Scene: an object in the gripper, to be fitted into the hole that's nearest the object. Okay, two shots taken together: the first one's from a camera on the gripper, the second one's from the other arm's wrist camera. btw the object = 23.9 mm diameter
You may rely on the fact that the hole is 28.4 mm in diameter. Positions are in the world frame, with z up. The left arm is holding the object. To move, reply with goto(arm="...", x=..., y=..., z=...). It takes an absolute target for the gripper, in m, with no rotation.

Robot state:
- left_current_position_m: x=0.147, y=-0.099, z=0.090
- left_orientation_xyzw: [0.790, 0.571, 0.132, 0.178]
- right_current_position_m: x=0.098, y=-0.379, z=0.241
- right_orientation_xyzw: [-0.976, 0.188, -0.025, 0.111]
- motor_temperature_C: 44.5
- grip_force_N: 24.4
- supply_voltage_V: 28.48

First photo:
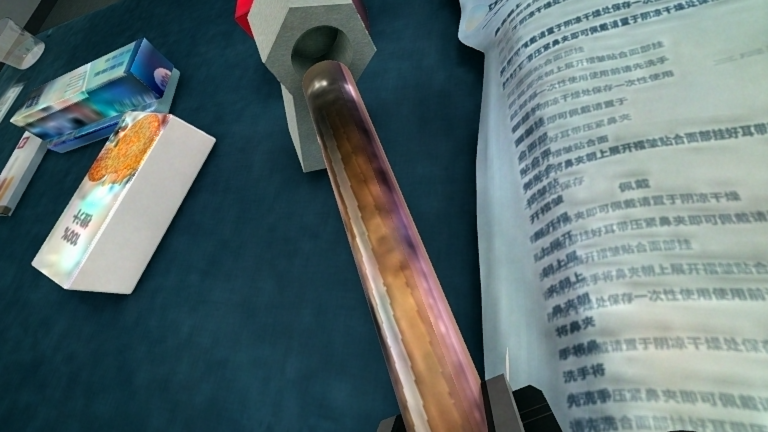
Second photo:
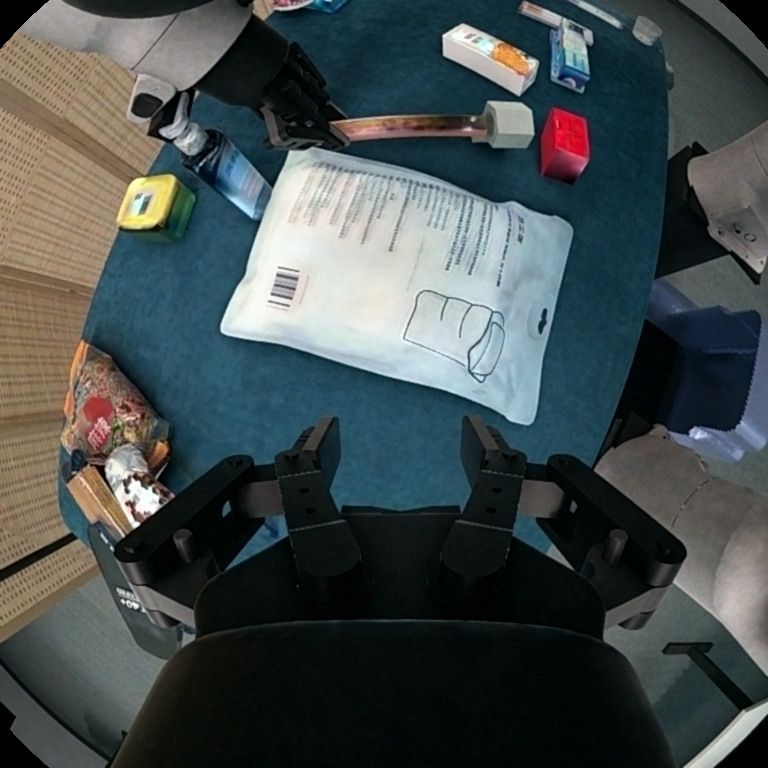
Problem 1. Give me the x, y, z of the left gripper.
x=0.147, y=-0.099, z=0.090
